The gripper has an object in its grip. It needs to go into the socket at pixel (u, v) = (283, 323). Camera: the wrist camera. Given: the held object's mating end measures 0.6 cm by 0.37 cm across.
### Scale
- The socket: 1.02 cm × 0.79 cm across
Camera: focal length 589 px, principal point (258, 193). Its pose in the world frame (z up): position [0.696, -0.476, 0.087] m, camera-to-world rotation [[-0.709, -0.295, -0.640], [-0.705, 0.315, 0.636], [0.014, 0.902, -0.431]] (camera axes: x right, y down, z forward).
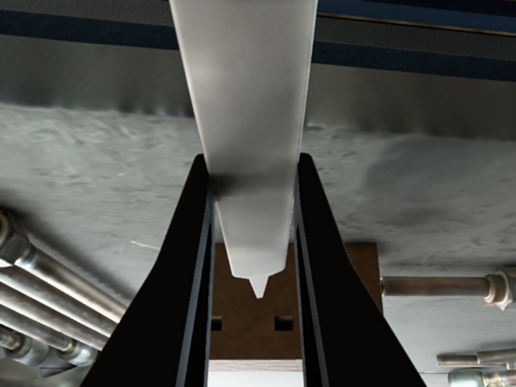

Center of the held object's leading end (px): (259, 295)
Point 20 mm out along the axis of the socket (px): (285, 314)
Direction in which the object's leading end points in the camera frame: [0.01, 0.35, 0.94]
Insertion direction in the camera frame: [0.00, 0.43, 0.90]
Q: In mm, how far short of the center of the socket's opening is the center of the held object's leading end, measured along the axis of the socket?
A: Unclear when looking along the axis: roughly 27 to 61 mm. A look from the side would help.
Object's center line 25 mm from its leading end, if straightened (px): (259, 280)
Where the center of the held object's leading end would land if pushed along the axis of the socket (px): (259, 317)
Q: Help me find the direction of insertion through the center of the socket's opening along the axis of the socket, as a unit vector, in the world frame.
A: [-0.70, 0.71, 0.00]
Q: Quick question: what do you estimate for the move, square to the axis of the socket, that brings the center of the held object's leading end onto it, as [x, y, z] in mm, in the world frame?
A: [-9.5, -9.5, 3.2]
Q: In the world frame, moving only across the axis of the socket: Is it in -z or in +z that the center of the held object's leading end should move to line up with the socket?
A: +z
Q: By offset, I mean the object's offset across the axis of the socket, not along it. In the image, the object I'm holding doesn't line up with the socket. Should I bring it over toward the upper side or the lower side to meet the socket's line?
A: lower
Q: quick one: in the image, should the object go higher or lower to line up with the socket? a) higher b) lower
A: b
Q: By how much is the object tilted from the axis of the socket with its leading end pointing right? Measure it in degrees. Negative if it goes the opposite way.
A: 0.8
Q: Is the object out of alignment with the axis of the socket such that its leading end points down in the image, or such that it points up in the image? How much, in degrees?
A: 5.1° up
